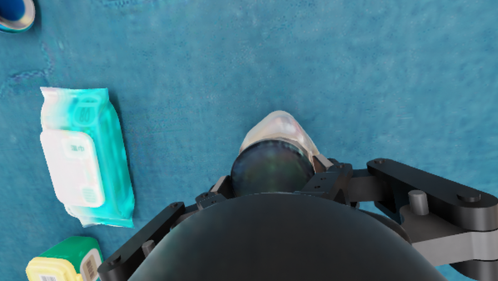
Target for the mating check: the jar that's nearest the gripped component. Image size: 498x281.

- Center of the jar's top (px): [279, 167]
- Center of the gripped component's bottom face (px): [272, 177]
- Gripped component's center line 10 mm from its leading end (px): [272, 182]
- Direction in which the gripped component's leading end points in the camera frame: [0.12, -0.19, 0.97]
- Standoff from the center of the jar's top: 20.4 mm
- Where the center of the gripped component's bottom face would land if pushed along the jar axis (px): [272, 168]
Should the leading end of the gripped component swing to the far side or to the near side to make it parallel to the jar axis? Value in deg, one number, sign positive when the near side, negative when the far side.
6
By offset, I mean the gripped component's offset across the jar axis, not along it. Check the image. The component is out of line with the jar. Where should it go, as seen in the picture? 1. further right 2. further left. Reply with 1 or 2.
1
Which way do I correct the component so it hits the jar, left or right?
right
